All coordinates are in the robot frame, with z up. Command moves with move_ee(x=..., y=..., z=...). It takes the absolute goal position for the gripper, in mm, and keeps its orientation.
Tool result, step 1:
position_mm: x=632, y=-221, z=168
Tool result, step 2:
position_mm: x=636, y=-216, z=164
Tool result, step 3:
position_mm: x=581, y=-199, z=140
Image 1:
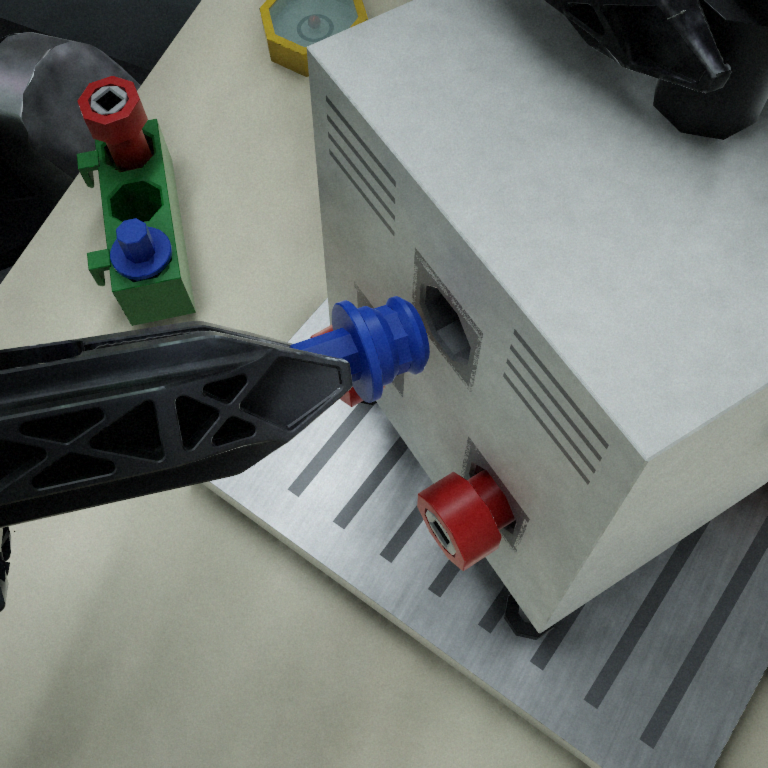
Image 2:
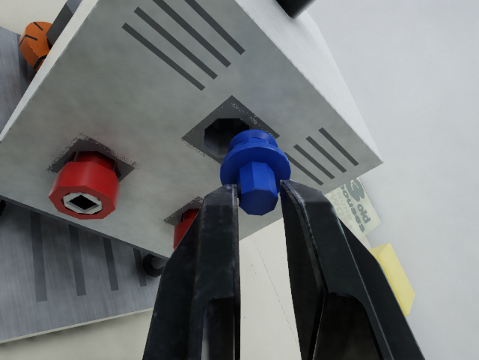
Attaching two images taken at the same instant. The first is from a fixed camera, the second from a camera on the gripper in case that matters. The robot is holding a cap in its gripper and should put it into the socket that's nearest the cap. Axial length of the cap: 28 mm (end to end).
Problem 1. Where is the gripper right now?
x=581, y=-199, z=140

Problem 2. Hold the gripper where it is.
move_ee(x=581, y=-199, z=140)
